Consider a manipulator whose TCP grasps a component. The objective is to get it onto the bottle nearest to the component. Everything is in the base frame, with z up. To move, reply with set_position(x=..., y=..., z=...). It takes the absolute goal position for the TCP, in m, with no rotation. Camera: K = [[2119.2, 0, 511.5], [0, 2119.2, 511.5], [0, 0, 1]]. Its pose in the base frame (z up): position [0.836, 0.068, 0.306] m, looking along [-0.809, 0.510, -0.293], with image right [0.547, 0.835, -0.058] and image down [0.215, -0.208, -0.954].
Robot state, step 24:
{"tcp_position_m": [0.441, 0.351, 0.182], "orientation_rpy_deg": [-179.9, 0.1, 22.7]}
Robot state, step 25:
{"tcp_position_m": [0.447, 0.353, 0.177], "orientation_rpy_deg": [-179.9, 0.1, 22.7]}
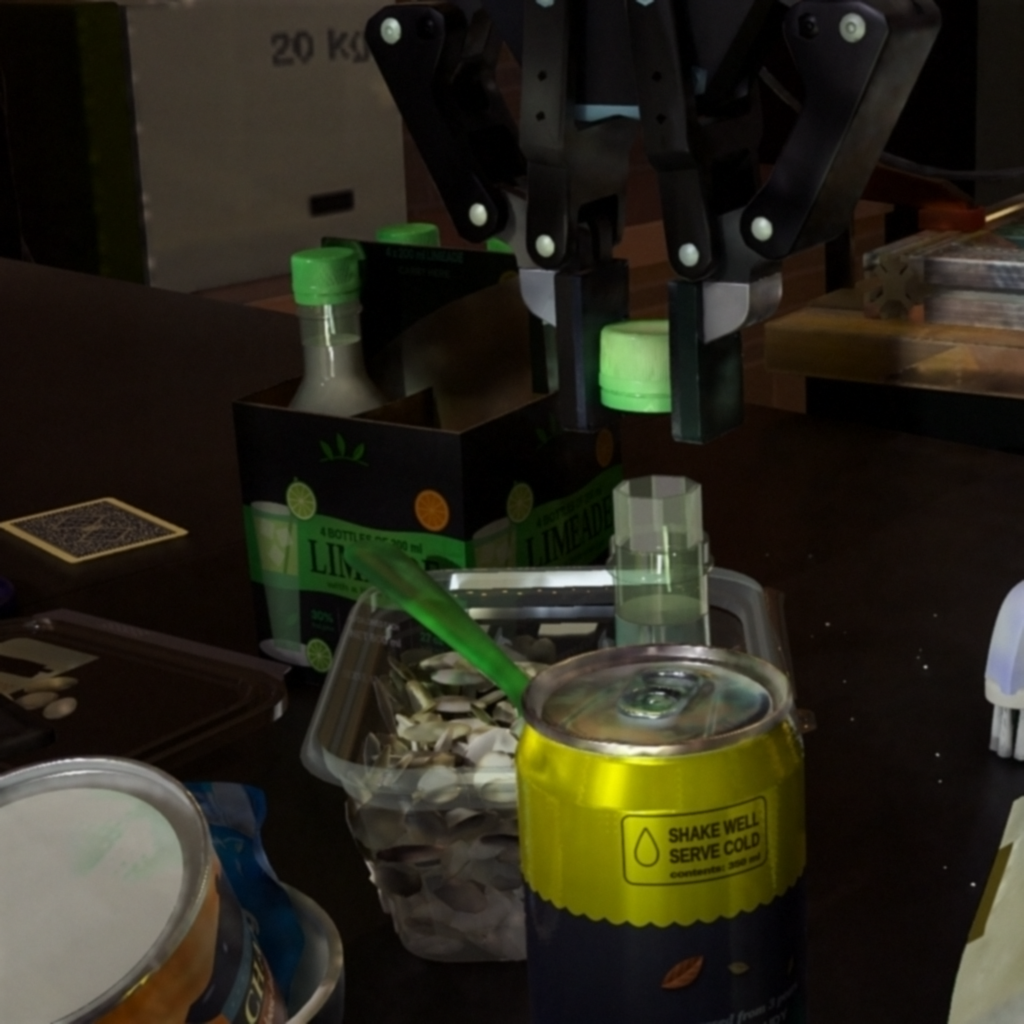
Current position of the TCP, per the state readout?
[0.447, 0.353, 0.177]
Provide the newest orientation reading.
[-179.9, 0.1, 22.7]
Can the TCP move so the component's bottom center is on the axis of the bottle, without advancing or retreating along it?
set_position(x=0.447, y=0.353, z=0.177)
